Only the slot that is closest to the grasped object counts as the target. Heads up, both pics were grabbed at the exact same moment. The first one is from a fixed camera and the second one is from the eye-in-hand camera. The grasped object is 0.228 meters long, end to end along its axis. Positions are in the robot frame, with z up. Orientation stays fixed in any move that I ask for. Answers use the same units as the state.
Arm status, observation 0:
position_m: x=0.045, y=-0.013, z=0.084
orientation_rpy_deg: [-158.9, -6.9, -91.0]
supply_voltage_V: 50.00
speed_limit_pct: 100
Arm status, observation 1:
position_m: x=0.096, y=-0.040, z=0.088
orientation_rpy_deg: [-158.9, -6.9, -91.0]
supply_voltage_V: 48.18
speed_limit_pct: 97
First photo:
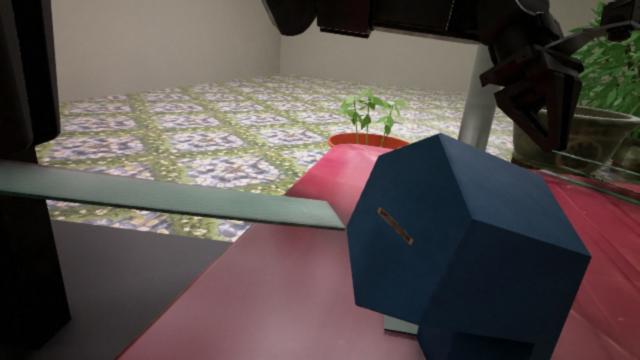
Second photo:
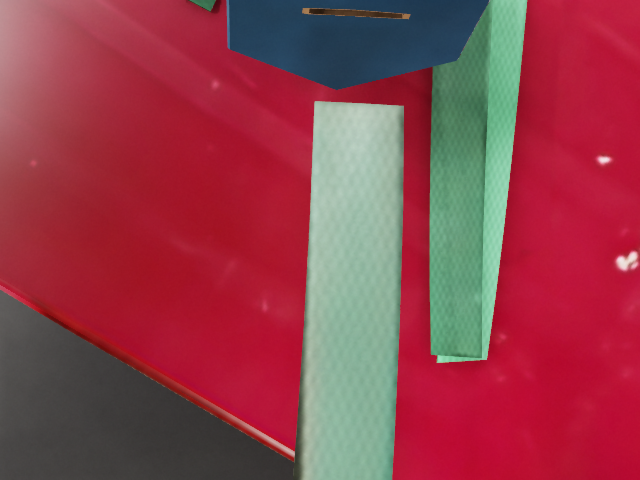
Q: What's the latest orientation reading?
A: [-158.9, -6.9, -91.0]

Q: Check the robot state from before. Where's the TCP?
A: x=0.096, y=-0.040, z=0.088

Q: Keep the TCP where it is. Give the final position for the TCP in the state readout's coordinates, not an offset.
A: x=0.096, y=-0.040, z=0.088

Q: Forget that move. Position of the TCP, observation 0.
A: x=0.045, y=-0.013, z=0.084
